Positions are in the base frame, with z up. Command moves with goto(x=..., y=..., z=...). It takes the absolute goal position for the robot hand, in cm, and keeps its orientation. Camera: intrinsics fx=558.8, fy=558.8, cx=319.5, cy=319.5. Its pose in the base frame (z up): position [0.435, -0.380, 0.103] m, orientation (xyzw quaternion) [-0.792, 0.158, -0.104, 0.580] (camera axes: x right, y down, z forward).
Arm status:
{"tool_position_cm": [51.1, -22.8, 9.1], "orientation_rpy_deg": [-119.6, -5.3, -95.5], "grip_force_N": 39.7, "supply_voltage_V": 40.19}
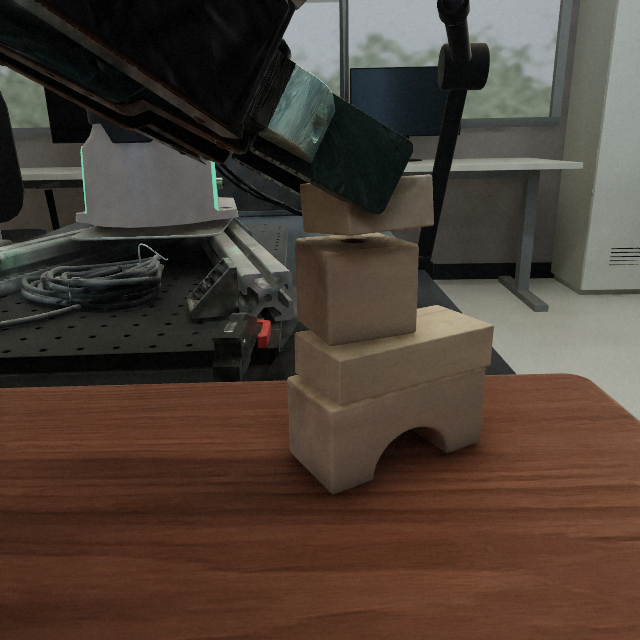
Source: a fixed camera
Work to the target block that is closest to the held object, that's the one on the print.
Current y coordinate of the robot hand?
-22.8 cm
